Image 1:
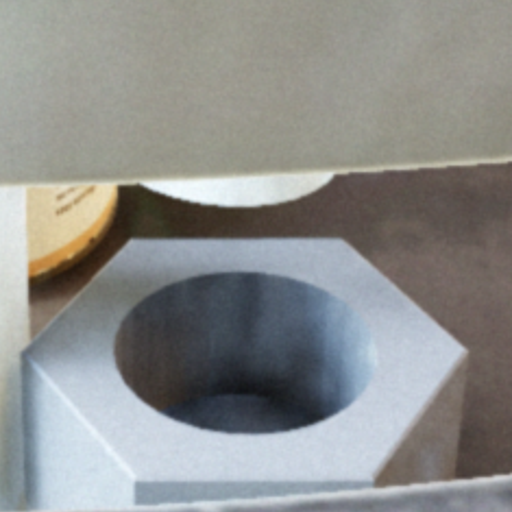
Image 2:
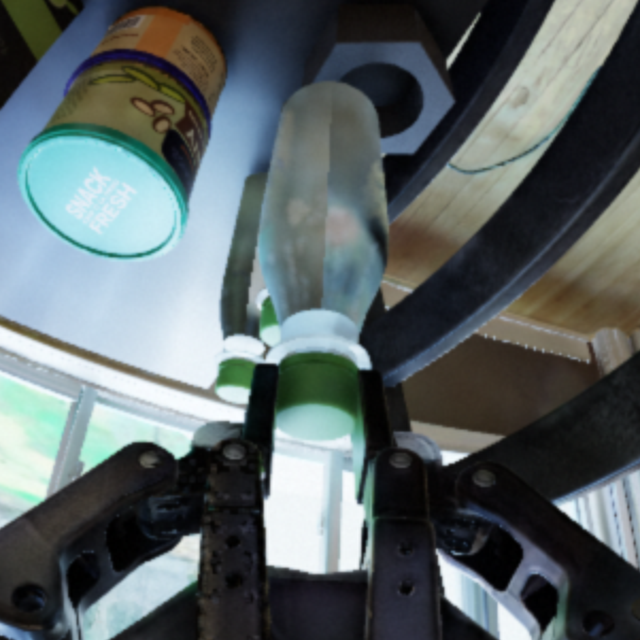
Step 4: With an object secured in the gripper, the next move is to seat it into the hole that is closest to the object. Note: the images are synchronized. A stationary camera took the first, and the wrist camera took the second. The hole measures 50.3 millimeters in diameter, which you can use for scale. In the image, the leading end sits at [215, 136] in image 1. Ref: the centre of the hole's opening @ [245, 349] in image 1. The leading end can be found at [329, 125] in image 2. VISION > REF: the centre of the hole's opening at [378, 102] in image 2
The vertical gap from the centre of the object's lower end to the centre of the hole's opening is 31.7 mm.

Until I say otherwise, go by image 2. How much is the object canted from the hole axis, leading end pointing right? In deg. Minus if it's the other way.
-1

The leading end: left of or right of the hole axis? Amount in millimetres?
25.3 mm left

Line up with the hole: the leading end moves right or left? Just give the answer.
Right
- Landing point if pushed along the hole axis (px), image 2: [331, 90]
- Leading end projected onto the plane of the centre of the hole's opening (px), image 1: [212, 270]
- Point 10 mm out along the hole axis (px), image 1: [246, 308]

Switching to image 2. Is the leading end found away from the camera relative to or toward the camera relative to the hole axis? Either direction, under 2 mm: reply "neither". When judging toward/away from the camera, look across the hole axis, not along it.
Toward

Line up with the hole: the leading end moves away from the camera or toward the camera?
Away

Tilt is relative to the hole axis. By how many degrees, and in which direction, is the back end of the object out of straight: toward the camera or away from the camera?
6°, toward the camera

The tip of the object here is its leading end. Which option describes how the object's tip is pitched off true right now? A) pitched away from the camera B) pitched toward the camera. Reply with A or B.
A
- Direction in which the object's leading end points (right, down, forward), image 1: [-0.12, 0.81, 0.57]
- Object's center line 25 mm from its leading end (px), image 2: [327, 153]
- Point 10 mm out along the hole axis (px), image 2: [378, 112]

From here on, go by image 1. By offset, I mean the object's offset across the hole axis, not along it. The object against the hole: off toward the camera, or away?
away

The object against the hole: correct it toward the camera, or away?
toward the camera

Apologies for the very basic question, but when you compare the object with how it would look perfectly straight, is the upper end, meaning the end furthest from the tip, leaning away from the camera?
Yes
